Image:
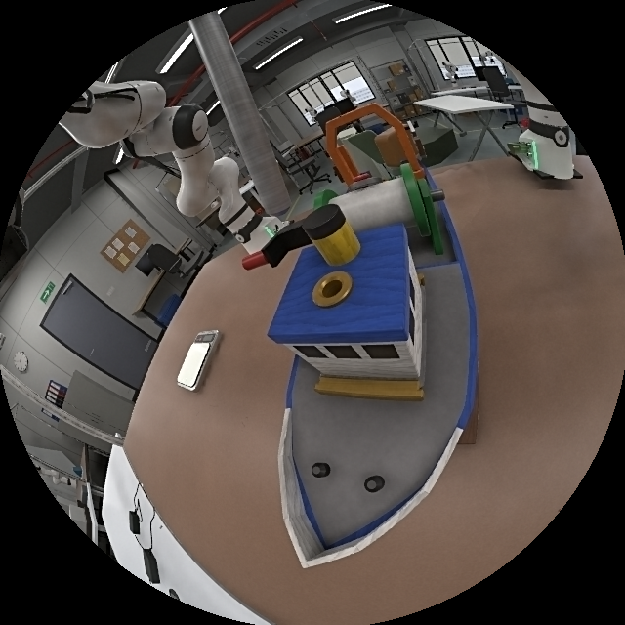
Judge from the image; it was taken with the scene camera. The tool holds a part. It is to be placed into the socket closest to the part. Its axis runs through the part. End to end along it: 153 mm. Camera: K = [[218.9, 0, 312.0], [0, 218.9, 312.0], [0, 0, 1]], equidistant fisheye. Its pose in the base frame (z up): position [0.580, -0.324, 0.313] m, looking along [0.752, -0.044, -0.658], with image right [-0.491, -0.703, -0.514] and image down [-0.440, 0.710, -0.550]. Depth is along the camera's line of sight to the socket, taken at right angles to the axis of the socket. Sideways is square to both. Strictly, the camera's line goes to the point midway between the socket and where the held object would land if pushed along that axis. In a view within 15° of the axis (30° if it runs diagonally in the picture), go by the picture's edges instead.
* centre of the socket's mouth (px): [330, 286]
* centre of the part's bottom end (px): [280, 212]
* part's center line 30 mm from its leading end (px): [244, 119]
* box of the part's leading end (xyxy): [269, 207, 292, 218]
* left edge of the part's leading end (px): [269, 217]
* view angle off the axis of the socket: 51°
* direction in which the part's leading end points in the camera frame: [0.26, 0.64, 0.72]
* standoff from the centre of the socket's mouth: 34 mm
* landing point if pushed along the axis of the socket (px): [334, 284]

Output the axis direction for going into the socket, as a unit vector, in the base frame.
[0.00, 0.00, -1.00]

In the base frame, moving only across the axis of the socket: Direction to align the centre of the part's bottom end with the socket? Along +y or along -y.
+y

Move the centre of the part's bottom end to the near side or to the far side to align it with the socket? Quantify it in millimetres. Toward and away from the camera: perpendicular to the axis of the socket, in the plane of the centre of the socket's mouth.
0 mm

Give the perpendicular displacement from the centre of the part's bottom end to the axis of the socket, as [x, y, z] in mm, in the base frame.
[0.3, 1.5, 0.0]

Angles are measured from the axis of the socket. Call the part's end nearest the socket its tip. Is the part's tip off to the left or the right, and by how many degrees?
The left, 15°

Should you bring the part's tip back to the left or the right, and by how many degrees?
The right, 15°

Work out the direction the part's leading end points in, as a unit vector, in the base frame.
[0.14, 0.24, -0.96]
